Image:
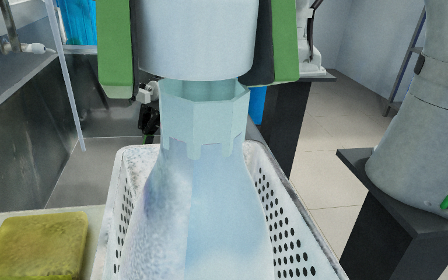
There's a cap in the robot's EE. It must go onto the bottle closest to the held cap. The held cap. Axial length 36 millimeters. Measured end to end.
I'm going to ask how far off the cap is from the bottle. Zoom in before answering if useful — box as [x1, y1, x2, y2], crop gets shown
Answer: [70, 0, 300, 230]
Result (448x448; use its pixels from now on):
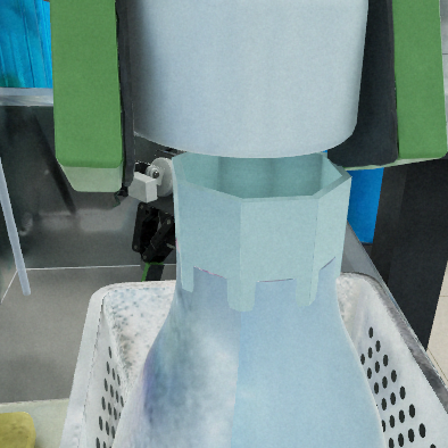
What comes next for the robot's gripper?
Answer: Move the cap 3.1 mm right. Then slide it straight on.
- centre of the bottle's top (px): (260, 166)
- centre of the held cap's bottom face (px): (241, 124)
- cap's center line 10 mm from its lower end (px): (243, 55)
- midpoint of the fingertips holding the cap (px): (251, 176)
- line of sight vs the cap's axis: 74 deg
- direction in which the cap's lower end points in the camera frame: [-0.07, 0.86, 0.51]
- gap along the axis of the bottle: 6.8 mm
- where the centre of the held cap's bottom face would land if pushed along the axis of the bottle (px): (241, 167)
